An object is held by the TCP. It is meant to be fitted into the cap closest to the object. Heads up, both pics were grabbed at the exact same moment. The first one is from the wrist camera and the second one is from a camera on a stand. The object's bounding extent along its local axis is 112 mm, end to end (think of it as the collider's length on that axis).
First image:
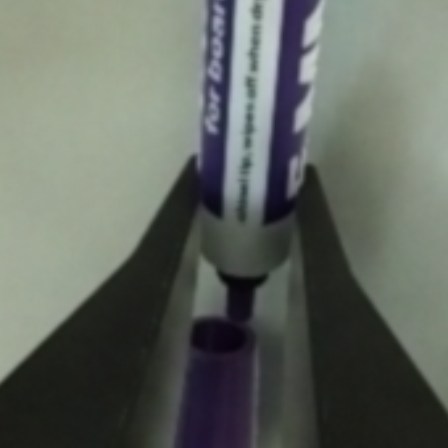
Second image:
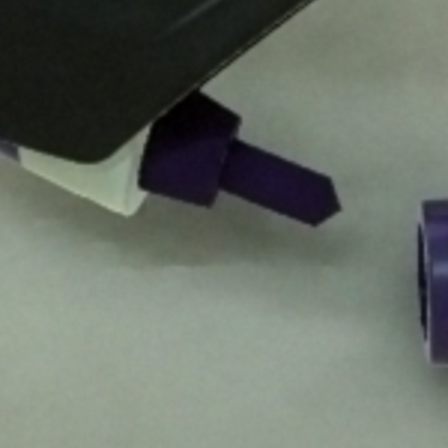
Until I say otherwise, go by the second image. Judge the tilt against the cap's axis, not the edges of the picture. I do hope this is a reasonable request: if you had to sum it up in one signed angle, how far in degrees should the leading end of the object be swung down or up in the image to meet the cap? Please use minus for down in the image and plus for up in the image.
+18.4°

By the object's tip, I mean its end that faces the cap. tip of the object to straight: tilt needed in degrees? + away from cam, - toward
-6.6°

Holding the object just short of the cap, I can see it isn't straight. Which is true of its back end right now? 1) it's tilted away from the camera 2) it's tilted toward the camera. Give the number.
2

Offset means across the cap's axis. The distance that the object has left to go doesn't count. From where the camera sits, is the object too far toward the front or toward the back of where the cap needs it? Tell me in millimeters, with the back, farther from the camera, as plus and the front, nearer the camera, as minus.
+2 mm

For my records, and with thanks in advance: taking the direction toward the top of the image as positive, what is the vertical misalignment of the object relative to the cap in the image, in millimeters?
+7 mm

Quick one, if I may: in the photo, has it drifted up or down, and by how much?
Up, 7 mm

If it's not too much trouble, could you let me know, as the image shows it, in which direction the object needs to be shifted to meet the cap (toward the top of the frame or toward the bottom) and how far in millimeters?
Toward the bottom of the frame, 7 mm
